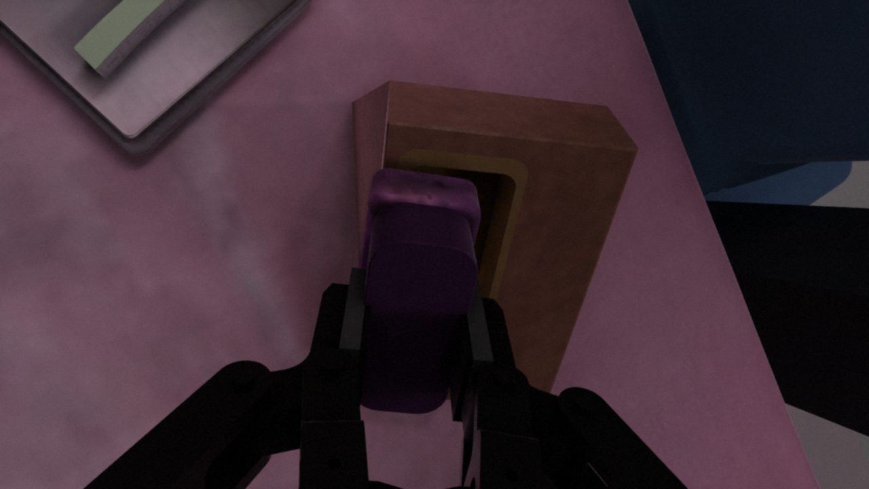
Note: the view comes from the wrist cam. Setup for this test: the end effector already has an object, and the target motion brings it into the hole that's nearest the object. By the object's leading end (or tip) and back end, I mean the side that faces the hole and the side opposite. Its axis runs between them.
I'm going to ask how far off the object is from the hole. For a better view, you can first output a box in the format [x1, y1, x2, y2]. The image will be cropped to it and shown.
[180, 40, 600, 460]
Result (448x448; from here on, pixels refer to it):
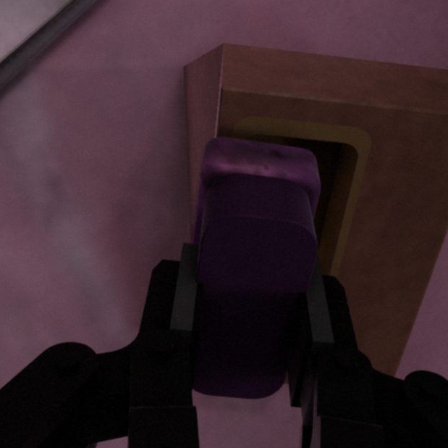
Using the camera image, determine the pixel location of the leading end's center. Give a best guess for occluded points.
[246, 232]
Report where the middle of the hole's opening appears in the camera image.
[286, 228]
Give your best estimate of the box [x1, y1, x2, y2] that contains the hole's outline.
[222, 132, 361, 307]
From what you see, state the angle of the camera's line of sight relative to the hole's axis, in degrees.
36°
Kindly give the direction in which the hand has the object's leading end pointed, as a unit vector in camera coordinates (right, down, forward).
[-0.05, -0.52, 0.85]
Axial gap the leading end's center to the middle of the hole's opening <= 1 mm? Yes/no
No
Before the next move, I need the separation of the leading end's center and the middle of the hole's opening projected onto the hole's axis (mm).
9 mm
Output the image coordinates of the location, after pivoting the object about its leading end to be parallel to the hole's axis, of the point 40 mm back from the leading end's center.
[248, 323]
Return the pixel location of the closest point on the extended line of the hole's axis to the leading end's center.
[287, 245]
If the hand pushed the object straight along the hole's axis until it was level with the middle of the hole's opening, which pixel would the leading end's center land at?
[246, 215]
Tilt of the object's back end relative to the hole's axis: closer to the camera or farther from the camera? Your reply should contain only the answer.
Closer
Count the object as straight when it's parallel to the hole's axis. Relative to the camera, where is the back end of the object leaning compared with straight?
Toward the camera
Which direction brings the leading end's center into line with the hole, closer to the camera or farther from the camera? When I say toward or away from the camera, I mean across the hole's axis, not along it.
Farther
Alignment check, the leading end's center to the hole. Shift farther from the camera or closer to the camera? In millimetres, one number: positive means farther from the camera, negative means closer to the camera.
6
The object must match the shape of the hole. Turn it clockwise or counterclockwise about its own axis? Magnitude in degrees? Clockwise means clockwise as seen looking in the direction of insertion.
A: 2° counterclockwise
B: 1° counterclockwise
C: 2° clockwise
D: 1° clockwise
A
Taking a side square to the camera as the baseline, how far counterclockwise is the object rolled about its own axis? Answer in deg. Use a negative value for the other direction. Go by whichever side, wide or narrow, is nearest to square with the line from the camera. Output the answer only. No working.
-10
